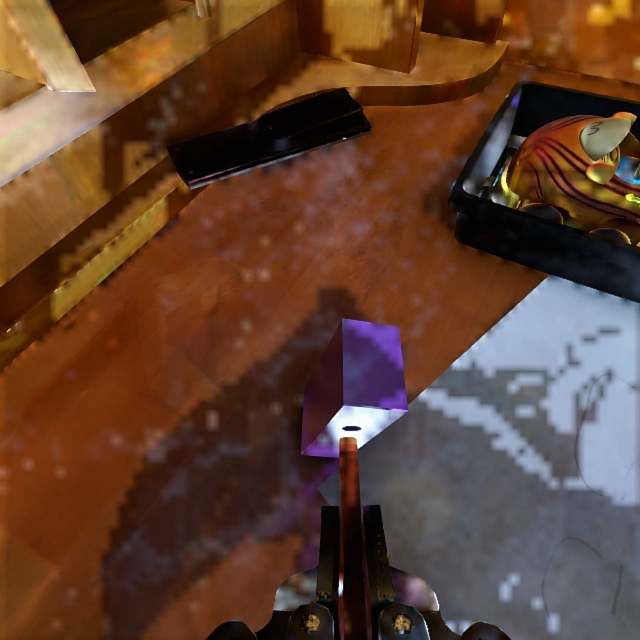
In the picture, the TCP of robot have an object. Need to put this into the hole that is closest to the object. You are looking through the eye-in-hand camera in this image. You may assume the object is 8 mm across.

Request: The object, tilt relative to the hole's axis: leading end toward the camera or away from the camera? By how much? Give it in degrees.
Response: 1 deg toward

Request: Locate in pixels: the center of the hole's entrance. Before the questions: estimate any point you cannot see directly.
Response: (351, 428)

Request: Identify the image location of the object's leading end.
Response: (348, 438)

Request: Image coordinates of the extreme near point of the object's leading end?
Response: (348, 436)

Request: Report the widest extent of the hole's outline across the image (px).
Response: 20

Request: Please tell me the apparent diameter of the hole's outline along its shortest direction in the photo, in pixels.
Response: 6

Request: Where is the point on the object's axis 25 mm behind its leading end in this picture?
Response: (350, 502)

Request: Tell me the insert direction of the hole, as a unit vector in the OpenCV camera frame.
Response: [0.02, -0.84, 0.54]

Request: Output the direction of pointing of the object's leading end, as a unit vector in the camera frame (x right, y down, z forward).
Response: [0.00, -0.85, 0.53]

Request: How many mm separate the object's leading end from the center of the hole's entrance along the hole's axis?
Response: 5 mm

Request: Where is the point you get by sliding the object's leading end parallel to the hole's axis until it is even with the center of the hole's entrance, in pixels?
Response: (347, 428)
